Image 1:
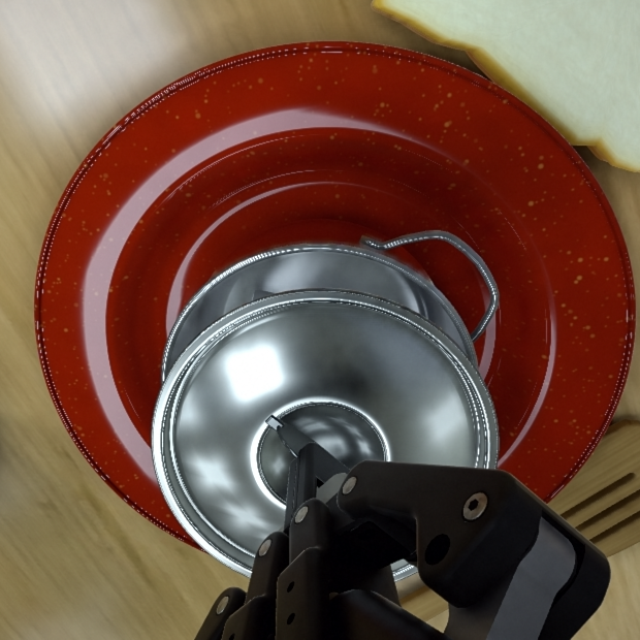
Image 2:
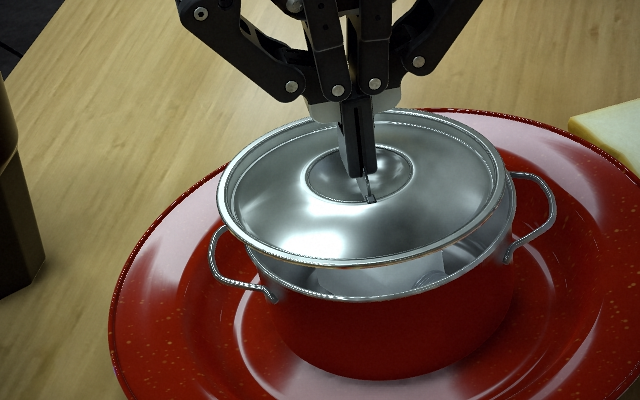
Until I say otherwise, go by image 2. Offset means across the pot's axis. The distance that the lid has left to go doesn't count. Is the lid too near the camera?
Yes
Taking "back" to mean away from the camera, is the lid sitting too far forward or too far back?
too far forward
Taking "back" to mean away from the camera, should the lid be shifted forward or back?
back
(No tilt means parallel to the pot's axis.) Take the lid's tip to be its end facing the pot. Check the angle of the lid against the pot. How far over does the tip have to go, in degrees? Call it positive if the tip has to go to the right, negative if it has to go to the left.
+4°
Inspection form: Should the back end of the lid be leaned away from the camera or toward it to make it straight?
The back end should be leaned 4° toward the camera.
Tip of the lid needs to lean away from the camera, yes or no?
Yes
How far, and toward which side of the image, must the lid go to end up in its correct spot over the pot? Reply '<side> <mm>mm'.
right 5mm
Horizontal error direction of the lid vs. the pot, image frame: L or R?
L
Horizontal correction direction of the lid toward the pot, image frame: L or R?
R
